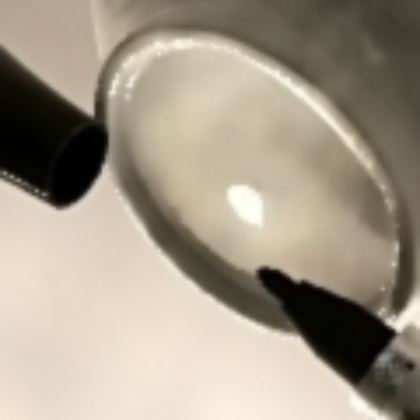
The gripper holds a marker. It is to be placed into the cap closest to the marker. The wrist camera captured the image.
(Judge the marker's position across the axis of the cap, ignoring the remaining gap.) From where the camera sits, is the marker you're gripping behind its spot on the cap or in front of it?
Behind
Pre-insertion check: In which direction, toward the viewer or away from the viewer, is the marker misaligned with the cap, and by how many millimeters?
Away from the viewer, 3 mm
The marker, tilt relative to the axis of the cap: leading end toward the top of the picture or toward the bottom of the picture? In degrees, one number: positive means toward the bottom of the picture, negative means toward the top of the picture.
-8
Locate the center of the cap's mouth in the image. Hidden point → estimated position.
[78, 165]
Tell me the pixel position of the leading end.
[257, 269]
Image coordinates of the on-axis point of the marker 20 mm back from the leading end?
[359, 347]
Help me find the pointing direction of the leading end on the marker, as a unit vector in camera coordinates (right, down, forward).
[-0.78, -0.61, 0.16]
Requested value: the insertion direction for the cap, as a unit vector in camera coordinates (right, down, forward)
[-0.85, -0.50, 0.20]
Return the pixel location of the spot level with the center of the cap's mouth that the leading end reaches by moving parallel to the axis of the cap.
[86, 171]
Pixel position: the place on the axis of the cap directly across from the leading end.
[253, 264]
